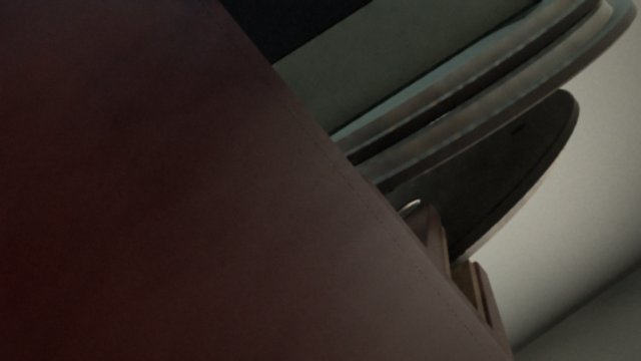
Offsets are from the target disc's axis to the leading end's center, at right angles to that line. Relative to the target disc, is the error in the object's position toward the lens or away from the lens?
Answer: Away from the lens
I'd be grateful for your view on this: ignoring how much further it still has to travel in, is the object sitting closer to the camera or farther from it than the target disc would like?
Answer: farther
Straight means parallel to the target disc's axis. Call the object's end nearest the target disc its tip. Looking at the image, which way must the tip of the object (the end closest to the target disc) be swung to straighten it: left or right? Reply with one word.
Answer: right
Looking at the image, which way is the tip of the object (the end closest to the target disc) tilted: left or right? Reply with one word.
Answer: left
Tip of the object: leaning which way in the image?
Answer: Left
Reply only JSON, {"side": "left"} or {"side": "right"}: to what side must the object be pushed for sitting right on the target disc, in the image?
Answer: {"side": "right"}
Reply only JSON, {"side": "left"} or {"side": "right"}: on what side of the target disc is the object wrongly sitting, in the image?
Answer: {"side": "left"}
